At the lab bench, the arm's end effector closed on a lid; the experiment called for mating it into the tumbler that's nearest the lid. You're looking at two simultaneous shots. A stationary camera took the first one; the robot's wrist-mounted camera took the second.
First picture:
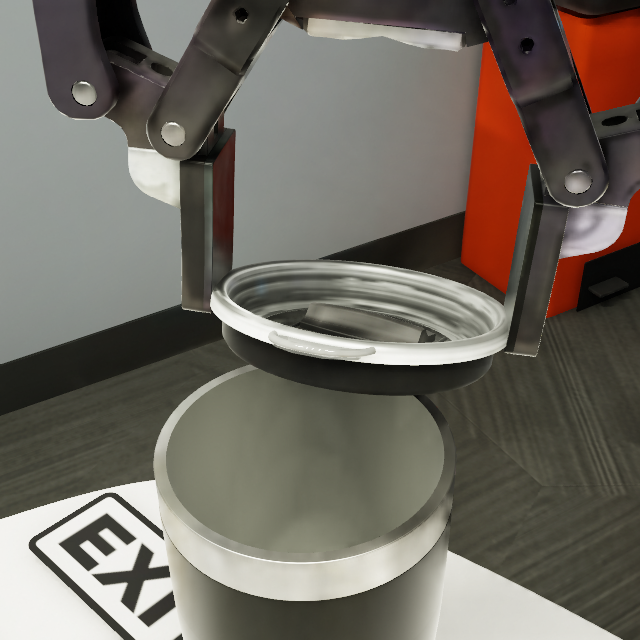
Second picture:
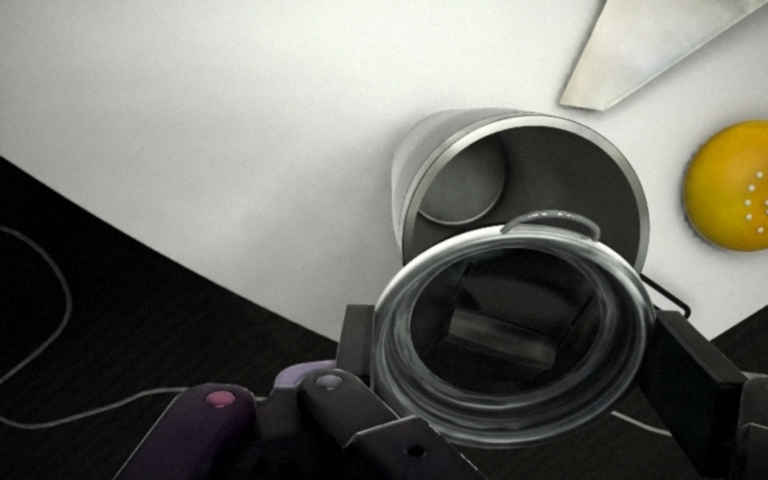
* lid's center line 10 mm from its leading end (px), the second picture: (509, 349)
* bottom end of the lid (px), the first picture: (356, 345)
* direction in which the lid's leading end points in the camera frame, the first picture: [-0.10, 0.95, 0.29]
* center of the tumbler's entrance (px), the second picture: (526, 242)
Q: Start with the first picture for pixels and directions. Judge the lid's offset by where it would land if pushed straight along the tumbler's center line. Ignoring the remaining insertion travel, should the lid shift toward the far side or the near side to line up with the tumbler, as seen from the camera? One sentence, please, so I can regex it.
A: It should shift toward the near side.
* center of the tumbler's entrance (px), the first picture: (305, 446)
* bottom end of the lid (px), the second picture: (503, 323)
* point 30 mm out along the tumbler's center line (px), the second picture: (559, 273)
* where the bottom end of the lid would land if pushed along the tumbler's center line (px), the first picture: (355, 403)
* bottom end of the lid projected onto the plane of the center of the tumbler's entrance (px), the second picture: (489, 300)
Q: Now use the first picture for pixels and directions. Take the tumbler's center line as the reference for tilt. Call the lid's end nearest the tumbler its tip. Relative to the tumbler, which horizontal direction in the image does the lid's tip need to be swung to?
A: Right
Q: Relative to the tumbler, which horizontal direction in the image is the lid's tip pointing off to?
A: Left
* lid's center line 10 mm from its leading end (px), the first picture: (361, 305)
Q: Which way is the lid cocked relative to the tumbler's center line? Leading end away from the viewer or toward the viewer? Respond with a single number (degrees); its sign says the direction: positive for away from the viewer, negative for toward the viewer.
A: -18
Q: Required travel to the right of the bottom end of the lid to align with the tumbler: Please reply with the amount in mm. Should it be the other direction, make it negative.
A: -12
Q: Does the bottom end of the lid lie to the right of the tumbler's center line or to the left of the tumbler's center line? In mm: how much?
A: 12 mm right
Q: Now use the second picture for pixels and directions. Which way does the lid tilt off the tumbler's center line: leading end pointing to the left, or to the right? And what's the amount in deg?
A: 4° right
